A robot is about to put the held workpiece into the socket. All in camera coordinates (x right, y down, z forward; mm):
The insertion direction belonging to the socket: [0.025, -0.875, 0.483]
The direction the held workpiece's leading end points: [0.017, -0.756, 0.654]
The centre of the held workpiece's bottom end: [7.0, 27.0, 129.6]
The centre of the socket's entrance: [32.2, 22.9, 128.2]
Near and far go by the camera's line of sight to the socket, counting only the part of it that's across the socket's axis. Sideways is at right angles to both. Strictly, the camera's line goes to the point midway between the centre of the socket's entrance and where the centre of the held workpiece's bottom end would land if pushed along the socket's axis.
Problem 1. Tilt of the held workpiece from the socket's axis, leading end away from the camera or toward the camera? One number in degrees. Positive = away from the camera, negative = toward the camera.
12
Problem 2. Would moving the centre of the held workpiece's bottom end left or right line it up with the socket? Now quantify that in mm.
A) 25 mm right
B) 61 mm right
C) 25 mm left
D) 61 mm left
A
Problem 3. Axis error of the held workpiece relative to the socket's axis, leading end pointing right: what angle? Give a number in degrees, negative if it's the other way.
-2
